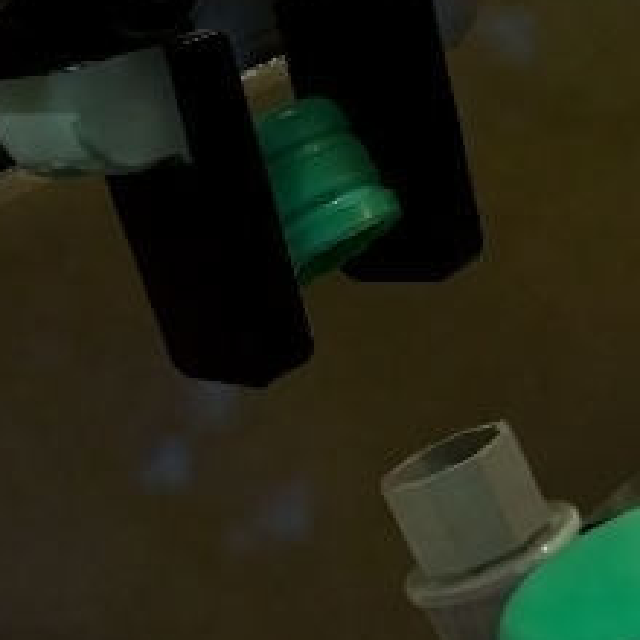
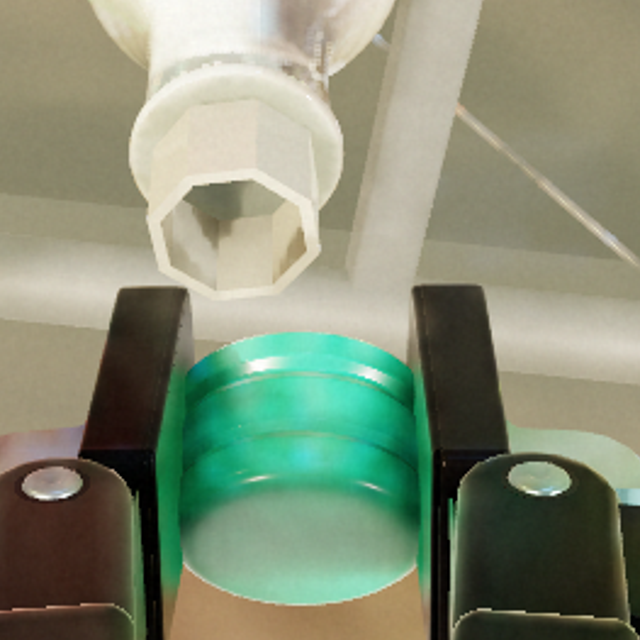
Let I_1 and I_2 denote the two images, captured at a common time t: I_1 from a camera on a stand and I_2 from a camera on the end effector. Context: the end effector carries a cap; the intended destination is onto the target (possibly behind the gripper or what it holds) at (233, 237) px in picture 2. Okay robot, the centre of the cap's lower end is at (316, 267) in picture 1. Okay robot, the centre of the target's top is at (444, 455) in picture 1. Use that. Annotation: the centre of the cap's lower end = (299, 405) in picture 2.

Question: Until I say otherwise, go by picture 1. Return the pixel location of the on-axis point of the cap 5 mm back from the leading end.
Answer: (295, 232)

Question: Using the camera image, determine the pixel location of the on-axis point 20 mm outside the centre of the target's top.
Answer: (379, 322)

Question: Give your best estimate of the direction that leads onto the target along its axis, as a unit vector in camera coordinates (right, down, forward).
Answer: [0.44, 0.87, 0.23]

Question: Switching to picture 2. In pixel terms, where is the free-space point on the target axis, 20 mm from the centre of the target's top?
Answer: (230, 357)

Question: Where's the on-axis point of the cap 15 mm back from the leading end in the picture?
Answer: (300, 534)

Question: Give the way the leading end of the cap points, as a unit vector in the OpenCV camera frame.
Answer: [0.03, -0.80, 0.60]

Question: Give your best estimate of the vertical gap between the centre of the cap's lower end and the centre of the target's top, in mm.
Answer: 30 mm

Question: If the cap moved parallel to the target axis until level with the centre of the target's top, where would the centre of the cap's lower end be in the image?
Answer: (296, 215)

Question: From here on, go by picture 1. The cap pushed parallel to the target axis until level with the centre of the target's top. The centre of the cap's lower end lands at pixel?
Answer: (421, 479)

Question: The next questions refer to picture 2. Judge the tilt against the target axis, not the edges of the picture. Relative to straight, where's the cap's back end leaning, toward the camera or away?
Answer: It's leaning away from the camera.

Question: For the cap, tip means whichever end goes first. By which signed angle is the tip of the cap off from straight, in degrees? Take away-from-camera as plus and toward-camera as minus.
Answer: -10°

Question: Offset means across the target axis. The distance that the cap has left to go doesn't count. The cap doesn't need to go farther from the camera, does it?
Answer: Yes, it does.

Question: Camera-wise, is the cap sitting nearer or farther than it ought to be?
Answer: nearer

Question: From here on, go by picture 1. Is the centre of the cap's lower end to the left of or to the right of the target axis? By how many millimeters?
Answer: left, 4 mm
